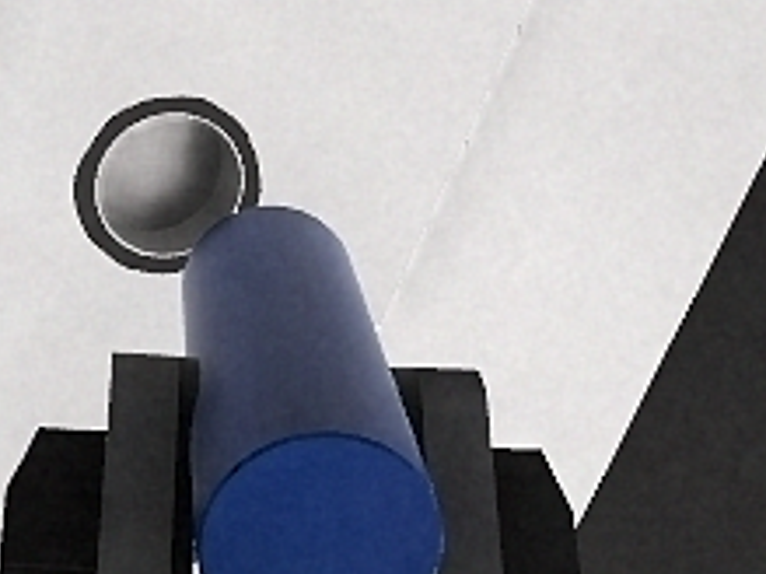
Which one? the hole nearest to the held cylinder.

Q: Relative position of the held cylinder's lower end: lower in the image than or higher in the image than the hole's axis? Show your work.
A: Leading end at (268, 286), hole at (170, 186)
Gap along the axis ≈ 39.9 mm
Pushed straight in, it lands at (162, 159)
Its miss has a component of 27.8 px up in the image
Scale that way ≈ 8.33 px/mm
Offset = 27.8 / 8.33 = 3.3 mm
So: Higher

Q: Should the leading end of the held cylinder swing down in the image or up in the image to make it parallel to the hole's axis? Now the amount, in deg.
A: Up, 3 deg

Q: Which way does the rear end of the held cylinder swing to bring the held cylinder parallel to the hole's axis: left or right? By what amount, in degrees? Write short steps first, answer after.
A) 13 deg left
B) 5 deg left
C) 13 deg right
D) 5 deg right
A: Leading end at (268, 286)
30 mm back along its center line: (295, 422)
If it were straight, that would be at (387, 430)
The difference has a component of 88.5 px left
At about 12.6 px/mm, that's 88.5 / 12.6 = 7.0 mm
Its rear end leans asin(7.0 / 30) = 13° that way, so its leading end points right
So: C

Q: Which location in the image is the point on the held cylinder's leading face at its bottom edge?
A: (268, 367)

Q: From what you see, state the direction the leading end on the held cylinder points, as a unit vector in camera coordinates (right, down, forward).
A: [-0.07, -0.33, 0.94]

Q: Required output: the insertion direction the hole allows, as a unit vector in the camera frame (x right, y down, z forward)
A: [-0.31, -0.36, 0.88]

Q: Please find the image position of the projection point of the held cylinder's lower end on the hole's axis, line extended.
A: (276, 319)
